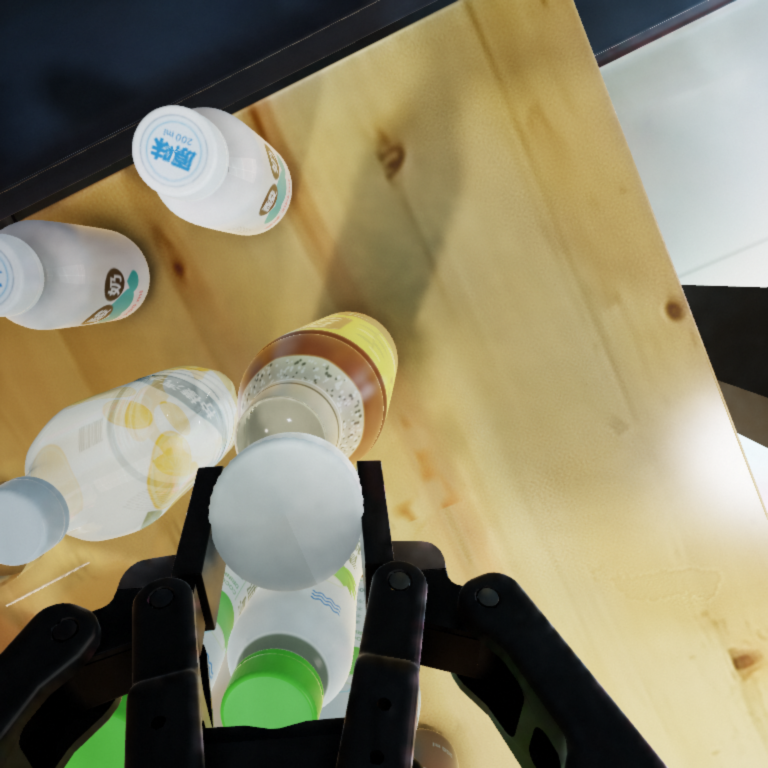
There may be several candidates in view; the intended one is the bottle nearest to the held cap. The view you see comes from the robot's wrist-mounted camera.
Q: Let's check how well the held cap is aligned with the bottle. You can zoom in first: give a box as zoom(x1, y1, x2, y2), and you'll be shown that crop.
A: zoom(200, 320, 520, 640)
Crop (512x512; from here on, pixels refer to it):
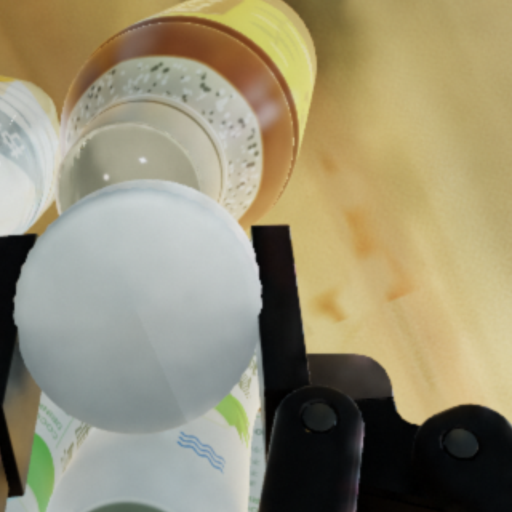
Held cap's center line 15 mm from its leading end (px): (138, 311)

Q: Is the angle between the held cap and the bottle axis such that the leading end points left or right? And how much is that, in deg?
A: Left, 6 degrees

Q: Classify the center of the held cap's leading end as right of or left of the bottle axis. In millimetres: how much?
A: Right, 11.4 mm

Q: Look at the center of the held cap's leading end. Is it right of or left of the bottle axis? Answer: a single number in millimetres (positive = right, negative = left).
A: +11.4
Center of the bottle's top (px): (130, 194)

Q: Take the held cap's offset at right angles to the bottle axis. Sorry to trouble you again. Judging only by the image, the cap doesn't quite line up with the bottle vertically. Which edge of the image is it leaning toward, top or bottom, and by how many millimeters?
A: Bottom, 6.7 mm

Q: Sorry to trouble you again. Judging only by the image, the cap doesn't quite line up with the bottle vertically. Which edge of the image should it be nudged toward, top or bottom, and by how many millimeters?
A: Top, 6.7 mm
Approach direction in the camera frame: [0.06, -0.17, 0.98]
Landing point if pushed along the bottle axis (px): (185, 226)
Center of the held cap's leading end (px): (147, 294)
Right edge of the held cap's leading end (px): (262, 294)

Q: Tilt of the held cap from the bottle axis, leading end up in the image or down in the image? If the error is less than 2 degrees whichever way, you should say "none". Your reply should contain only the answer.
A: Down

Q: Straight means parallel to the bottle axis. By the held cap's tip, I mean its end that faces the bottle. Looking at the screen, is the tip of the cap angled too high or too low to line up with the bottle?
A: Too low
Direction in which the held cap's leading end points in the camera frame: [-0.05, 0.01, 1.00]
